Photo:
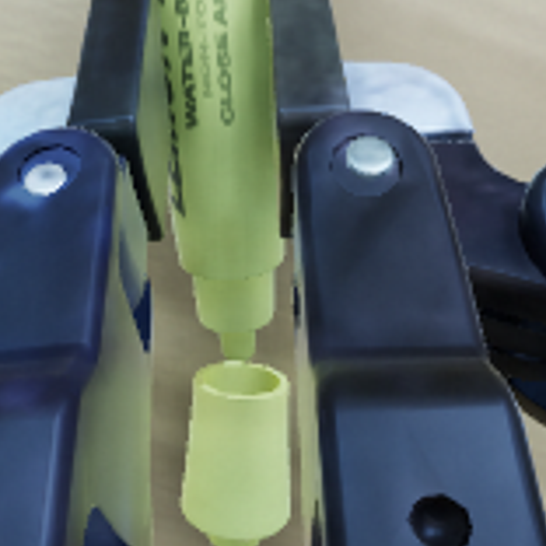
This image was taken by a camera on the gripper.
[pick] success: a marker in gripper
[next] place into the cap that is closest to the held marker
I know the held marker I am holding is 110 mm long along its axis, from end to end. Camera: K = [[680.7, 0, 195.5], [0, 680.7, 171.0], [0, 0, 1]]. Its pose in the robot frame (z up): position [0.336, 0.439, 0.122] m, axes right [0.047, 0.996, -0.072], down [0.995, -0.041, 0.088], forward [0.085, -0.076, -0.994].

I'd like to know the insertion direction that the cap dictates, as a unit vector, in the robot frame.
[1.00, -0.08, 0.00]

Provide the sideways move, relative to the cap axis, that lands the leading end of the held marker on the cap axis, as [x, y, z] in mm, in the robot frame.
[0.0, 0.4, -2.9]

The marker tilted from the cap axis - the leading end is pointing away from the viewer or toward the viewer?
Away

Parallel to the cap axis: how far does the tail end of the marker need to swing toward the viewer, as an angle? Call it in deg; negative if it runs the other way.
-13

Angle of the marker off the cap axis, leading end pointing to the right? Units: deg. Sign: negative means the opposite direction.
+6

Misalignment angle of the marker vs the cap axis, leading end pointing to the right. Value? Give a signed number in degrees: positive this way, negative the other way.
+6
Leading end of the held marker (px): (239, 362)
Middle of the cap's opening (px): (241, 379)
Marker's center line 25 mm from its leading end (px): (229, 222)
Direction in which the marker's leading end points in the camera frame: [0.08, 0.95, 0.31]
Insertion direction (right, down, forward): [-0.04, 1.00, 0.09]
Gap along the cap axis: 3.9 mm
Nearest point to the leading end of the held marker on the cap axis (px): (242, 356)
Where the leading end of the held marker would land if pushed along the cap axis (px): (238, 385)
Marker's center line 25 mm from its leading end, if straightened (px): (246, 212)
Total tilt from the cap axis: 15 deg
